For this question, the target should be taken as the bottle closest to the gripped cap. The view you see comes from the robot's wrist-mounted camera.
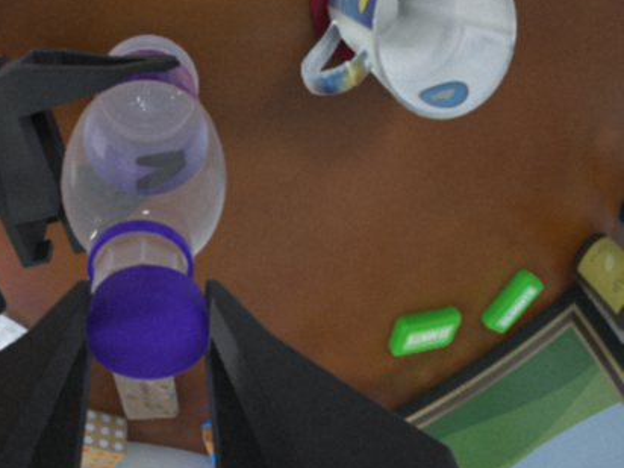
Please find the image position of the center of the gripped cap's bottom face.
(148, 311)

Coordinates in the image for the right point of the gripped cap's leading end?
(206, 311)

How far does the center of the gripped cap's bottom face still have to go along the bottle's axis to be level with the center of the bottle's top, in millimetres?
2.6 mm

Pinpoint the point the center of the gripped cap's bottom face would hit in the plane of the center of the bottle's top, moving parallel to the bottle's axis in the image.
(148, 304)

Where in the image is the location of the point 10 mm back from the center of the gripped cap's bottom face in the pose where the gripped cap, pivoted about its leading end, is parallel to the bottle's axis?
(147, 339)

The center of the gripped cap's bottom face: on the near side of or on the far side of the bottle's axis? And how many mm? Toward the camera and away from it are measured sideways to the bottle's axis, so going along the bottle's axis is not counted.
far side, 2.7 mm

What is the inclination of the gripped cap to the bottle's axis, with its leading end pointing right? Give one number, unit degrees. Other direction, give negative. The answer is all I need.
-1

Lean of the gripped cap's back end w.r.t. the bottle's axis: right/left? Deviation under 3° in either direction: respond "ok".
ok

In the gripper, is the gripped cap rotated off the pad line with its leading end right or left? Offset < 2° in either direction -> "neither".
neither

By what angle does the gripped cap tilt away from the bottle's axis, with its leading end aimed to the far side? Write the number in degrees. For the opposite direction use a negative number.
2

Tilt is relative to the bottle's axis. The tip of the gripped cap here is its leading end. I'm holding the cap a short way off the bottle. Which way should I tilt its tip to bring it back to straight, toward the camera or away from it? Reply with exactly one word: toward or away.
toward

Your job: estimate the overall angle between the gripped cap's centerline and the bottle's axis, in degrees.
3°
